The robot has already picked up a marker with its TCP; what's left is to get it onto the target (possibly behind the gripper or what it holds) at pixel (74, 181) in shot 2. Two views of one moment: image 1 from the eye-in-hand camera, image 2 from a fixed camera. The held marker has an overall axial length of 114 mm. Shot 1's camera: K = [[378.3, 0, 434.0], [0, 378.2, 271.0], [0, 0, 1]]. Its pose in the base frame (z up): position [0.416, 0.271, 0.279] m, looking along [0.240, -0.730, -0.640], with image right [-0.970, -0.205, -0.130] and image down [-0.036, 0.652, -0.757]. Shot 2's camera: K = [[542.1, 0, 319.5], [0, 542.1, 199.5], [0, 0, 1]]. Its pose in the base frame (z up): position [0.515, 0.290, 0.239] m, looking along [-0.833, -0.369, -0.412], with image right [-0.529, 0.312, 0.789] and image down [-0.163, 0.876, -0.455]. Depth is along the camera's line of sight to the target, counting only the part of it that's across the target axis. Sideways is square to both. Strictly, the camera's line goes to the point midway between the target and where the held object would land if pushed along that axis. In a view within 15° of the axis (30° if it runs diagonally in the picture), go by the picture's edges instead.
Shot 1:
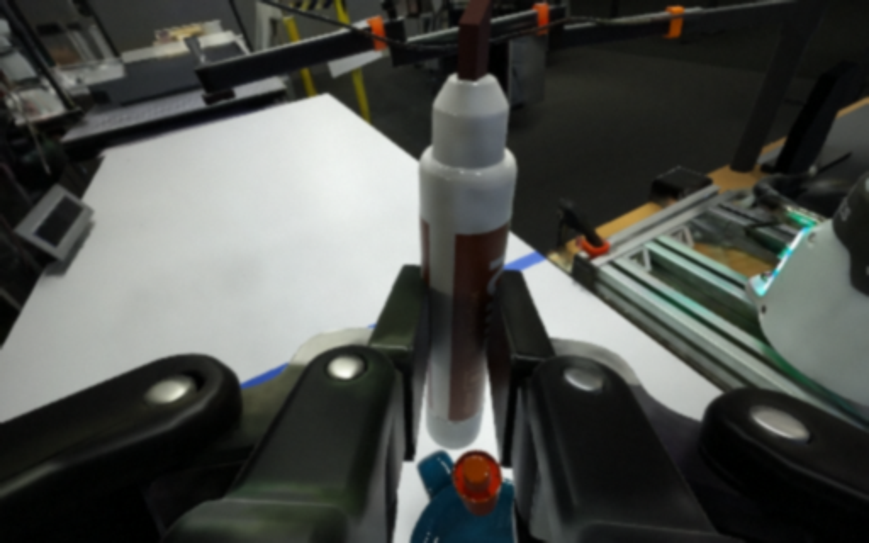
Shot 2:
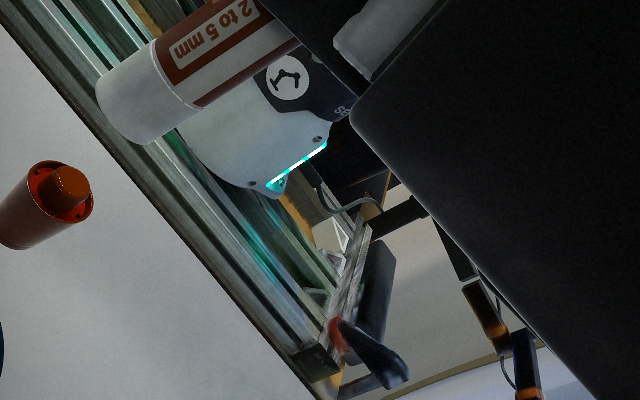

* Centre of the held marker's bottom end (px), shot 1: (453, 422)
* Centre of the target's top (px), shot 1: (475, 468)
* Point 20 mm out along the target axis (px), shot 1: (472, 443)
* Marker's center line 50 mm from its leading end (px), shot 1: (458, 319)
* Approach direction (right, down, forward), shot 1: [0.13, 0.76, 0.64]
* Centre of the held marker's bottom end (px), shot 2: (125, 111)
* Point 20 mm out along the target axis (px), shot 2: (123, 143)
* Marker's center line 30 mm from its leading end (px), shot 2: (228, 41)
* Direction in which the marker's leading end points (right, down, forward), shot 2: [-0.84, 0.45, 0.30]
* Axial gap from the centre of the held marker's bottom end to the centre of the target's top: 29 mm
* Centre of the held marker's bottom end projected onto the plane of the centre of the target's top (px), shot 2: (52, 170)
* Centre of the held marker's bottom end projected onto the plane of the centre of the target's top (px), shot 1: (460, 461)

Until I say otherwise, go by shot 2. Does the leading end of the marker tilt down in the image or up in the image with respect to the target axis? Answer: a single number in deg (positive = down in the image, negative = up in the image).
-4.0

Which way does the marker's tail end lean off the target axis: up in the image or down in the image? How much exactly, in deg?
Down, 4.0°

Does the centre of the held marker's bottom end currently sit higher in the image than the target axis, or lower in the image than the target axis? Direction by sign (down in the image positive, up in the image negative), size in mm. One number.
-5

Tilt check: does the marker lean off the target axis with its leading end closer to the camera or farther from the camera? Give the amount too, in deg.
Closer, 6.0°

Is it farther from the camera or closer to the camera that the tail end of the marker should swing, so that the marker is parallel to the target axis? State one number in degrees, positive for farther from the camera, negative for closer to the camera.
-6.0

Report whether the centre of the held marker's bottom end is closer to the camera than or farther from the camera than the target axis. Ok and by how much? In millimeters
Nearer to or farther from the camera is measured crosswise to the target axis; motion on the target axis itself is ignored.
Closer, 3 mm

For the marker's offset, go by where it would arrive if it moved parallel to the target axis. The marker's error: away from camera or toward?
Toward the camera.

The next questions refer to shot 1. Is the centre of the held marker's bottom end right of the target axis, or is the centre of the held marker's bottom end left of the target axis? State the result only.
Left
